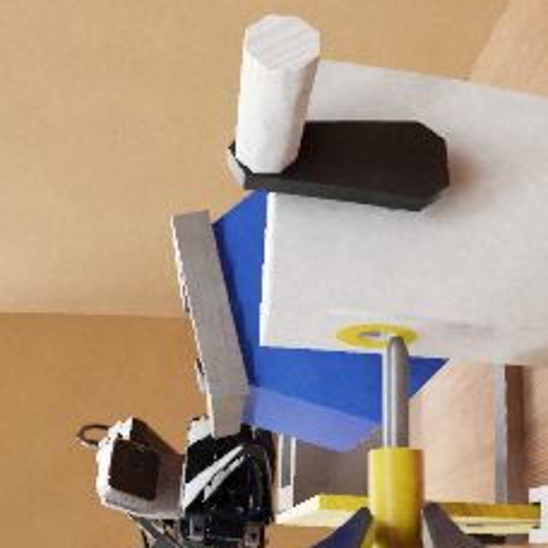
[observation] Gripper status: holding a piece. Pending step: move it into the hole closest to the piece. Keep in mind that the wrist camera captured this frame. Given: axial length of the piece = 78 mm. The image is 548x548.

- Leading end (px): [396, 337]
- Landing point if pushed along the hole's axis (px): [396, 335]
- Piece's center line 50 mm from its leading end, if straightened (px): [394, 497]
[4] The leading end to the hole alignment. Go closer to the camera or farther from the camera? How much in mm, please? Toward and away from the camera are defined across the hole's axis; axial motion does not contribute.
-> Hard to tell from this view: probably between 7.0 mm closer and 4.0 mm farther. A closer look or another angle would help.
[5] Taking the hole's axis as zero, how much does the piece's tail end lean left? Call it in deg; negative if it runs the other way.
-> -1
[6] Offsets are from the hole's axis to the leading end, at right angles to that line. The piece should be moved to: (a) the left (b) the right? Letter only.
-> a
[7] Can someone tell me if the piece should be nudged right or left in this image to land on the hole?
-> It should be nudged left.
